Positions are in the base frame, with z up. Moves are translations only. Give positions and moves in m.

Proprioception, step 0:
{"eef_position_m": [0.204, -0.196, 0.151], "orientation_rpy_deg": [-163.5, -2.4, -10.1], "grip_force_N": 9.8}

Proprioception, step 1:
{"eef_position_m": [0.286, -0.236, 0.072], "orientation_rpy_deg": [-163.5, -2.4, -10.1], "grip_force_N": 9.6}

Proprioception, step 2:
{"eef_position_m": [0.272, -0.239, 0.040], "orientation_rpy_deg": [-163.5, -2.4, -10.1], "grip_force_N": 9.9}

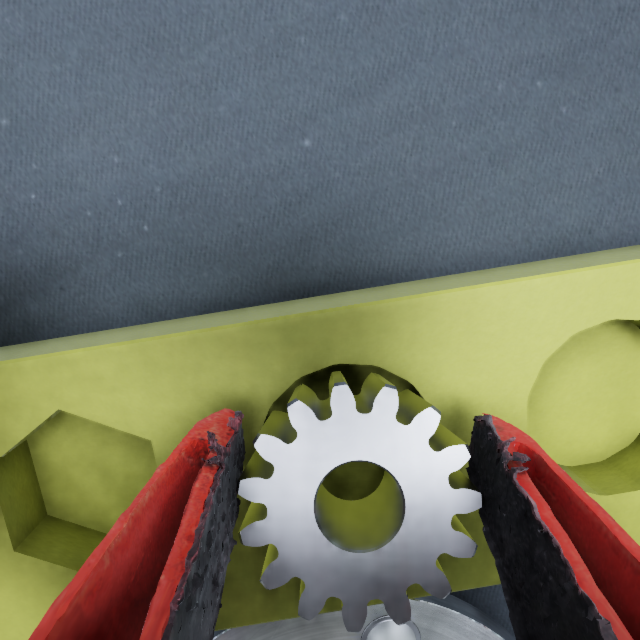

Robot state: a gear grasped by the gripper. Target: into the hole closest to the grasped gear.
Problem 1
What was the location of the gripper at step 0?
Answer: [0.204, -0.196, 0.151]

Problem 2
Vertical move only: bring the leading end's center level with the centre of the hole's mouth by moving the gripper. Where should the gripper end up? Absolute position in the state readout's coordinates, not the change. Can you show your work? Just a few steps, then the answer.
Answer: Now at [0.272, -0.239, 0.040]
Move by [0.000, 0.000, -0.005]
x: 0.272 + 0.000 = 0.272
y: -0.239 + 0.000 = -0.239
z: 0.040 - 0.005 = 0.035
=> [0.272, -0.239, 0.035]
